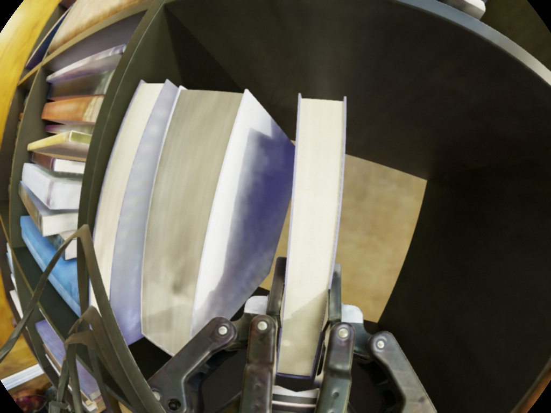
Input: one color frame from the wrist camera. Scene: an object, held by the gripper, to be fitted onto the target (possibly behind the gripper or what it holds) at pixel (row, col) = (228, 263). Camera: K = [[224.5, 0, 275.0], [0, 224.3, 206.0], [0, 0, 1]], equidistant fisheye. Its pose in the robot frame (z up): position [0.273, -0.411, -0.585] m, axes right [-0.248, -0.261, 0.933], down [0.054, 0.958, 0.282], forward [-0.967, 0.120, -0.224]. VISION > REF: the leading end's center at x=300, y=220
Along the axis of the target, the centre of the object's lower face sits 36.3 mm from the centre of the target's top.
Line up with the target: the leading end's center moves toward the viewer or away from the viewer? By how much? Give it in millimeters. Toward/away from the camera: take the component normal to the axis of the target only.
Can't tell exactly from this view: probably between 7 mm toward and 11 mm away. I'd look again from closer, or from another side.
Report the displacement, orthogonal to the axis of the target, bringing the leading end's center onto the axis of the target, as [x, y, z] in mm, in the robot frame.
[-1.6, 20.2, 0.0]
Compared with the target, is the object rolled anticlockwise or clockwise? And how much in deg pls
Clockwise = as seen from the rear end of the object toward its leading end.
Anticlockwise, 2.5°
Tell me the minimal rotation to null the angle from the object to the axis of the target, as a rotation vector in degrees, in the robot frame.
[-11, 5, 0]
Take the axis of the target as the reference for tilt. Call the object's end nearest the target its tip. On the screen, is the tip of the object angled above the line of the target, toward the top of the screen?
No
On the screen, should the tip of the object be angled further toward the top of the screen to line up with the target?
Yes
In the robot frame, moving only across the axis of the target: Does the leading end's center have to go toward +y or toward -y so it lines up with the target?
+y
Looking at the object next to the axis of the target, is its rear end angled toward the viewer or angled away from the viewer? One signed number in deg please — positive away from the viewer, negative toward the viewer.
+2.5
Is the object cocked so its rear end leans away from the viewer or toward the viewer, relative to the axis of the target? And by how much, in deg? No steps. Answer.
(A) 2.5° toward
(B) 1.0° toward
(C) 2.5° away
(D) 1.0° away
C
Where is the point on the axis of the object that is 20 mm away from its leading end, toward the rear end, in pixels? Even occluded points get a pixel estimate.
x=320, y=222
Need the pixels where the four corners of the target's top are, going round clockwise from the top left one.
x=246, y=87, x=302, y=155, x=269, y=273, x=188, y=365
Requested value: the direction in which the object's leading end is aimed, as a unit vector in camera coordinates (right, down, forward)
[-0.98, -0.09, 0.16]
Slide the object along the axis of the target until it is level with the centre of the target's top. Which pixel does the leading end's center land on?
x=267, y=209
